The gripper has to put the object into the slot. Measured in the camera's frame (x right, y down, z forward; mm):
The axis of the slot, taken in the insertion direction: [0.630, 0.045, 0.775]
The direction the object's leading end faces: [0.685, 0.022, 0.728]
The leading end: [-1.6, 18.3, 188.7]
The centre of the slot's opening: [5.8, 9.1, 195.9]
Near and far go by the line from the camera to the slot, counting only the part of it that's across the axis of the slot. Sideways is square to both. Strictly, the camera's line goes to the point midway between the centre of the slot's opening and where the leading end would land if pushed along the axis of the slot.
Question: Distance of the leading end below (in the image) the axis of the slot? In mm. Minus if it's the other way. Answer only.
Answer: +9.6

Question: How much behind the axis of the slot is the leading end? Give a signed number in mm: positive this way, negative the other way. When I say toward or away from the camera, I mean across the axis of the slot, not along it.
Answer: +1.7

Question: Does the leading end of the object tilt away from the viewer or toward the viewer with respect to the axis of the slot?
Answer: Toward

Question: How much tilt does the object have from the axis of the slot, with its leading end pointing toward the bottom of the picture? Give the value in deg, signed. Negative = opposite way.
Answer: -1
